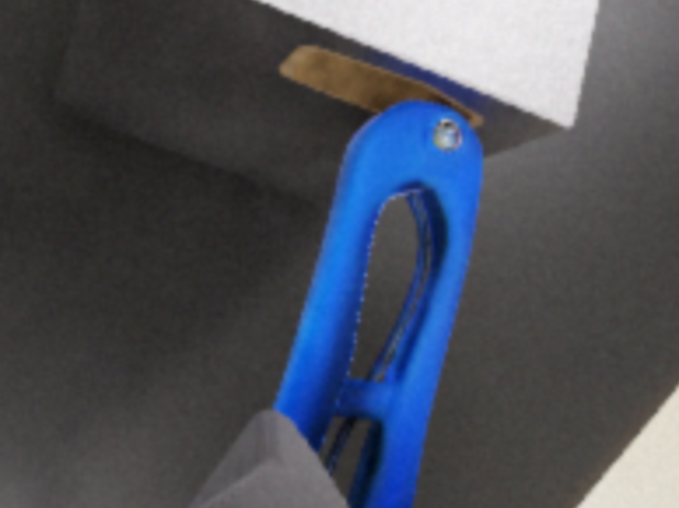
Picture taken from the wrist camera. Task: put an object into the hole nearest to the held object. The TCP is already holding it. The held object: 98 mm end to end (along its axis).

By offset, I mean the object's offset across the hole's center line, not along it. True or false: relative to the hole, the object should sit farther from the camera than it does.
True
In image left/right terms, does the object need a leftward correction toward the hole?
Yes
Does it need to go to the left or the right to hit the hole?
left
